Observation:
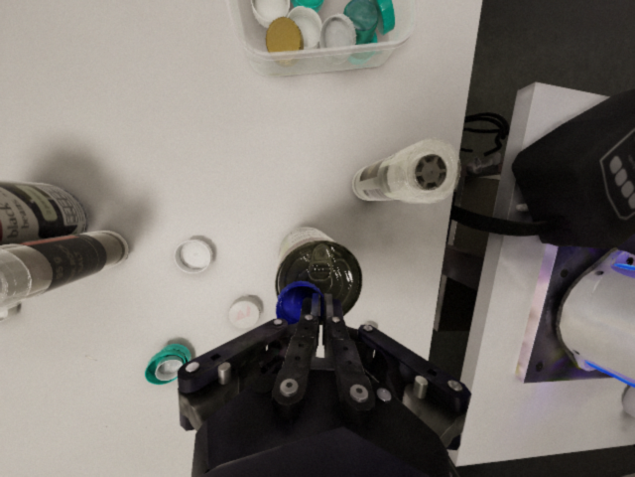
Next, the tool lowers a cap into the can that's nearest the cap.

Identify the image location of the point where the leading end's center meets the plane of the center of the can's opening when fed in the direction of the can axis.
(300, 301)
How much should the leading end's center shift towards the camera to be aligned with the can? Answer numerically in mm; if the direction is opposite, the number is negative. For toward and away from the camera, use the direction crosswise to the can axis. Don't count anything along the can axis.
+9.3
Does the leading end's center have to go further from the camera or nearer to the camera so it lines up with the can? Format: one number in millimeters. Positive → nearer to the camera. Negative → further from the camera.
+9.3
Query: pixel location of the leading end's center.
(300, 302)
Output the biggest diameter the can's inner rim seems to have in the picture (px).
87 px
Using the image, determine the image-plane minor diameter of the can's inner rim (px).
81 px
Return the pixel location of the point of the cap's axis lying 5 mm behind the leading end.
(300, 305)
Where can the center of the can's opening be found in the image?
(320, 284)
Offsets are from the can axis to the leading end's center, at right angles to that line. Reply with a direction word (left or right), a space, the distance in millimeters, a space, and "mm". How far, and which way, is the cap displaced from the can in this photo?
left 20.5 mm
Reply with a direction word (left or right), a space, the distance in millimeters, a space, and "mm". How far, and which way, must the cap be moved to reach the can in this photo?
right 20.5 mm
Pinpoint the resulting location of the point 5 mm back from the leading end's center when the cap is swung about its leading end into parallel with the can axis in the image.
(300, 305)
